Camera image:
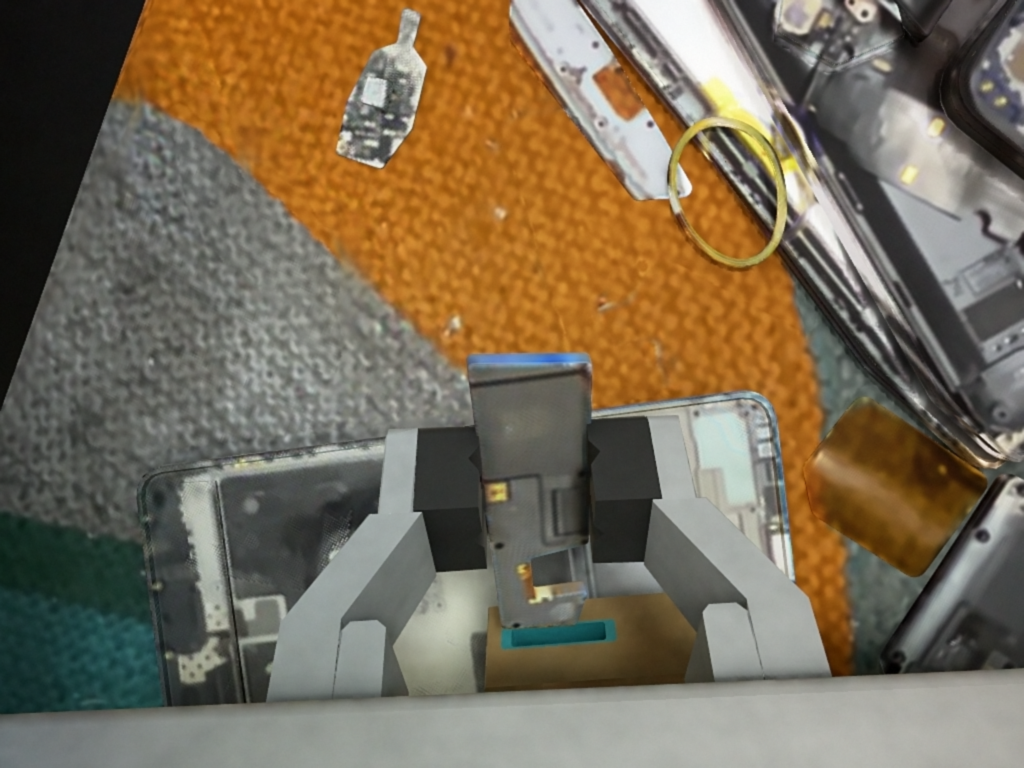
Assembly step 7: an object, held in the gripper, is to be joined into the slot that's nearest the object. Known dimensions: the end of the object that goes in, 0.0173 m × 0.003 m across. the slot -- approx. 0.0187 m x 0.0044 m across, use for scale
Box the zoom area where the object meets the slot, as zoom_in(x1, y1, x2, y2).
zoom_in(340, 378, 730, 768)
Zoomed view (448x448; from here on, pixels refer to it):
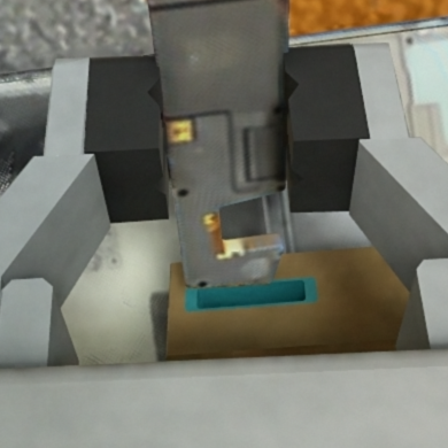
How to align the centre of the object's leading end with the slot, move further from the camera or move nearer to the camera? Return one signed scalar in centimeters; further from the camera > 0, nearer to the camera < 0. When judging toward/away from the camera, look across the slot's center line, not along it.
-0.04
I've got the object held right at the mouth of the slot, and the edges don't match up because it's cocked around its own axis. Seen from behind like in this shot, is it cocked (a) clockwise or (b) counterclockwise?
b
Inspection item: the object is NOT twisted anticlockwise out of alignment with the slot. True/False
False
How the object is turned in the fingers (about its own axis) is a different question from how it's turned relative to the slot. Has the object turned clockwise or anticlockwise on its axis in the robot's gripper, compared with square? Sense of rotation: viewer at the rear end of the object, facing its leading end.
Anticlockwise
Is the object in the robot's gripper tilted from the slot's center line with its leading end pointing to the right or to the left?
Left
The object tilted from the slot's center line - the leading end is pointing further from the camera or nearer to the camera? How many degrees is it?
5.6° further
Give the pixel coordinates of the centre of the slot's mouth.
(250, 294)
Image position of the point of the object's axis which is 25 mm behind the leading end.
(228, 187)
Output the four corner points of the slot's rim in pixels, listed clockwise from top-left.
(197, 288), (303, 279), (305, 300), (196, 309)
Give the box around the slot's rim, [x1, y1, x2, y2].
[196, 279, 305, 309]
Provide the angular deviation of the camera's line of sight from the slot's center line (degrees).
38.9
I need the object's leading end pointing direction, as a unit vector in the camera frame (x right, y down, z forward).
[0.04, 0.77, 0.63]
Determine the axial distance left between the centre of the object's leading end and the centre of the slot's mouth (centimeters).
0.34
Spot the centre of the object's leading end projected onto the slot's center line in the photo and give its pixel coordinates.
(248, 281)
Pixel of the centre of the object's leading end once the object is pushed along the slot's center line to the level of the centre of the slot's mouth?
(233, 295)
